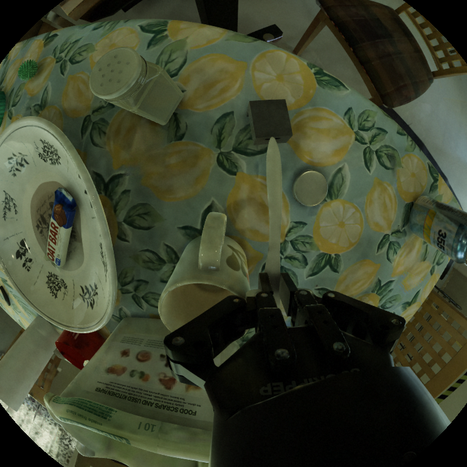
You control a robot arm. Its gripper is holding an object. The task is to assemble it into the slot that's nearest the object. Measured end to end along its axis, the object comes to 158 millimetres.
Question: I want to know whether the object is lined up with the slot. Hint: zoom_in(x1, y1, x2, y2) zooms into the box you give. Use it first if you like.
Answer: zoom_in(230, 120, 330, 220)
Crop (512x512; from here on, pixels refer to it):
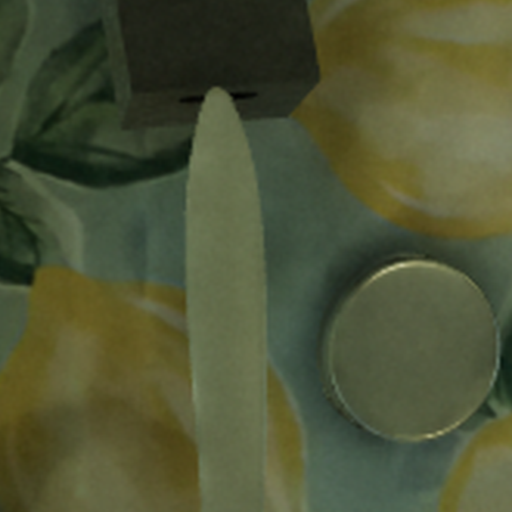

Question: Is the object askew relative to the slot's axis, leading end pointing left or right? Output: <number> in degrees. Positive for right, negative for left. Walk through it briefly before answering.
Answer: Leading end at (216,87)
50 mm back along its center line: (229,404)
If it were straight, that would be at (261,402)
The difference has a component of 31.7 px left
At about 6.47 px/mm, that's 31.7 / 6.47 = 4.9 mm
Its tail end leans asin(4.9 / 50) = 6° that way, so its leading end points right
=> 6

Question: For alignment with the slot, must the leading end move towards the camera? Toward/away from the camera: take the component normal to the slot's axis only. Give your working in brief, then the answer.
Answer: Leading end at (216,87), slot at (217,97)
Gap along the axis ≈ 1.1 mm
Pushed straight in, it lands at (215,81)
Its miss has a component of 16.6 px towards the camera
Scale that way ≈ 1.68 px/mm
Offset = 16.6 / 1.68 = 9.9 mm
=> no
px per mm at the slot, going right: 6.0
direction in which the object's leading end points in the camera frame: [-0.04, -0.98, -0.19]
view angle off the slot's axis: 74°
